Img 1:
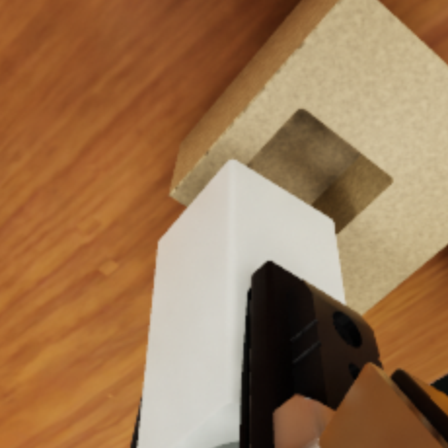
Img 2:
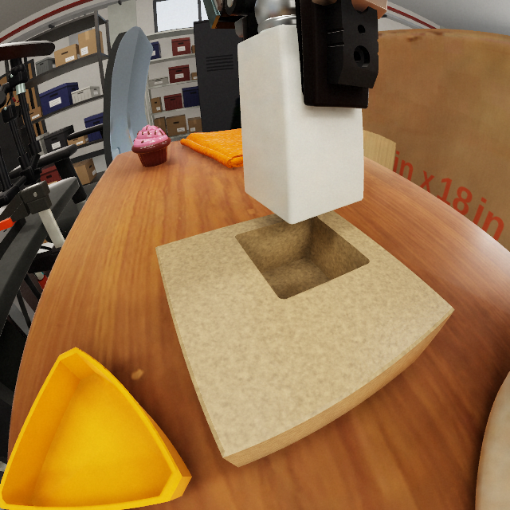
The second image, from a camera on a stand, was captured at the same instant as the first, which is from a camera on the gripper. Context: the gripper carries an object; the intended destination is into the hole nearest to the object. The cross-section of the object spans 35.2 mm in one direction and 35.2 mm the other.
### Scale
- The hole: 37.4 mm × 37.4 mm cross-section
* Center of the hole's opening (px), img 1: (305, 189)
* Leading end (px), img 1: (245, 230)
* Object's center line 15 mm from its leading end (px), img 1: (246, 270)
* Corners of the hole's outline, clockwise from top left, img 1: (300, 105), (395, 180), (309, 259), (215, 197)
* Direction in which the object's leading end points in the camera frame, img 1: [-0.03, -0.50, 0.87]
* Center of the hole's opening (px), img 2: (300, 247)
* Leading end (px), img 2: (302, 195)
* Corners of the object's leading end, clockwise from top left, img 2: (243, 192), (309, 174), (364, 200), (290, 226)
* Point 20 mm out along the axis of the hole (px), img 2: (304, 198)
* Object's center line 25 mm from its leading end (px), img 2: (300, 133)
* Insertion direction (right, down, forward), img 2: [0.04, 0.78, 0.63]
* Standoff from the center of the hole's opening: 12.1 mm
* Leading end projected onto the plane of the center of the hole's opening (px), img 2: (300, 221)
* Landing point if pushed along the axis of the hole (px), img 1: (244, 205)
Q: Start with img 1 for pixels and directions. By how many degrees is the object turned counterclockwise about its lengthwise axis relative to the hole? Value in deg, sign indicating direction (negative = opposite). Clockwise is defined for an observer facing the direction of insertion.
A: 2
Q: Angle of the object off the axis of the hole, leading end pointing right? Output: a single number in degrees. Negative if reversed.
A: 1
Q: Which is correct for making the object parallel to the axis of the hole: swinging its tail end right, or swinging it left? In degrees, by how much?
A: 1 degree right
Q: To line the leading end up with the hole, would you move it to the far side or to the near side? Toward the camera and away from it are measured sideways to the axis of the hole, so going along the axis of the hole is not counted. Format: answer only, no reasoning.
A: Near side
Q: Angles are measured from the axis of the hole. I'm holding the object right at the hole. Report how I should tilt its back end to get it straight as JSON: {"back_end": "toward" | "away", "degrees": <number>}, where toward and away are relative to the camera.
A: {"back_end": "toward", "degrees": 4}
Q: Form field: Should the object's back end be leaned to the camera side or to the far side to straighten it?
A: The back end should be leaned 4° to the camera side.
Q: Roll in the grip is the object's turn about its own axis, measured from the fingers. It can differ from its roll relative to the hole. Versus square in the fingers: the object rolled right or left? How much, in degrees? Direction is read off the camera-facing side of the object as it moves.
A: 1 degree left
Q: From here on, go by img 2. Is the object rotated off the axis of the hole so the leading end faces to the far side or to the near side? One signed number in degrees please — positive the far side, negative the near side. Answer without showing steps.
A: -1
